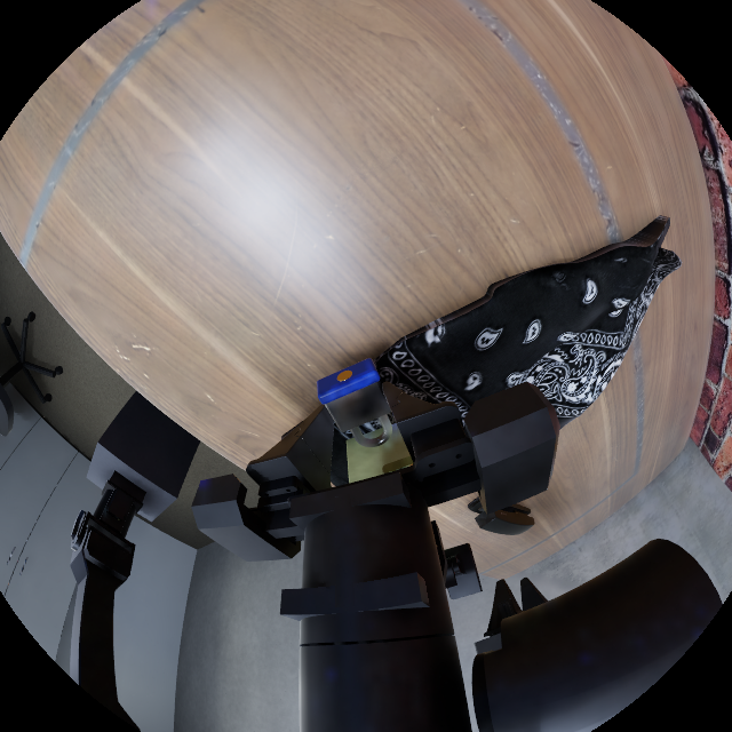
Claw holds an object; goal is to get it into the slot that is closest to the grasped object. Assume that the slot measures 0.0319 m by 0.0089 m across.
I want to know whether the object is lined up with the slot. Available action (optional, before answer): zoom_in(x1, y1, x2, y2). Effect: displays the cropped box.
zoom_in(290, 330, 430, 470)
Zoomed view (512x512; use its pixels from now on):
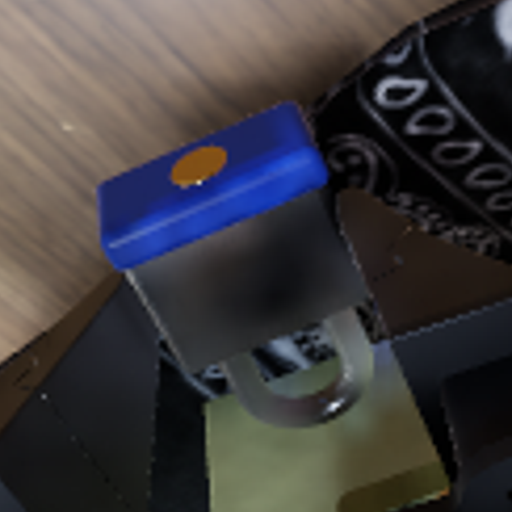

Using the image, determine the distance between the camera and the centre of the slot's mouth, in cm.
24.4 cm

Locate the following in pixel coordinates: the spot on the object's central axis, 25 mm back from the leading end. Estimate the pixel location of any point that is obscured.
[287, 340]

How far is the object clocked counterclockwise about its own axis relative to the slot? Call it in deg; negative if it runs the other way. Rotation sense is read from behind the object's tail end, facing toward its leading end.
+6

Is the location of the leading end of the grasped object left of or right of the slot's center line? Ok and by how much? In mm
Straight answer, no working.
7.7 mm left

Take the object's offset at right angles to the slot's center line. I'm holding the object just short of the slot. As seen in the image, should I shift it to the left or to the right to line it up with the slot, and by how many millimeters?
To the right, 7.7 mm

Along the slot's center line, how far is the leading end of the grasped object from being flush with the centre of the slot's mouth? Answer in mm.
18.5 mm

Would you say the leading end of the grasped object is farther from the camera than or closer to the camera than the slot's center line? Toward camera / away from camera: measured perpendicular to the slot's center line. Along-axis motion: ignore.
Farther

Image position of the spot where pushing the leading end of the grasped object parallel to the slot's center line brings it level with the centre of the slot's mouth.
[354, 467]

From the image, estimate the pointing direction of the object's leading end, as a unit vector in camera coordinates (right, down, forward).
[0.35, 0.79, 0.49]

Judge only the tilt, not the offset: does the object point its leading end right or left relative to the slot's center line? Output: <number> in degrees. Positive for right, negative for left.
-1

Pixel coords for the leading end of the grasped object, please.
[327, 417]

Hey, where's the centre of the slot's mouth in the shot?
[404, 488]

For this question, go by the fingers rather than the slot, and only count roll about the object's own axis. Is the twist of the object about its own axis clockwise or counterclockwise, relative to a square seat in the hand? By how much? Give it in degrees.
8° counterclockwise

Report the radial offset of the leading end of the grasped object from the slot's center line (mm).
14.7
